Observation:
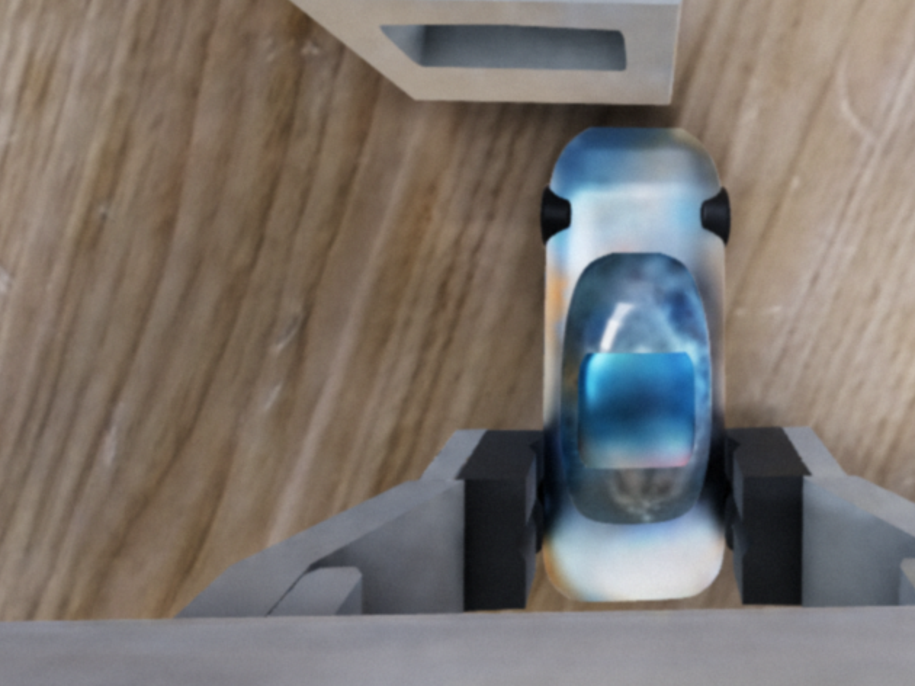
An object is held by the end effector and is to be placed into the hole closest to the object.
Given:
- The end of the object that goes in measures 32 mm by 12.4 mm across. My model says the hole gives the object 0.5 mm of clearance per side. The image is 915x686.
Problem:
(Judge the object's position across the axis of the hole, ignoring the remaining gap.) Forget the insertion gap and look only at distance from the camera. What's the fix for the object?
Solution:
Move it toward the camera.

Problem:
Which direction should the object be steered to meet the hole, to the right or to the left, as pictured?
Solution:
It should be steered to the left.

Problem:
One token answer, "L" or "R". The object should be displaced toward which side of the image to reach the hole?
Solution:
L

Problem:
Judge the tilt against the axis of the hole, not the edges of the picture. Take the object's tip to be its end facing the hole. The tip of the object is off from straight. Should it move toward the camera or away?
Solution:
away

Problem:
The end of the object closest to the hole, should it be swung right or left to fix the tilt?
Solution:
It should be swung right.
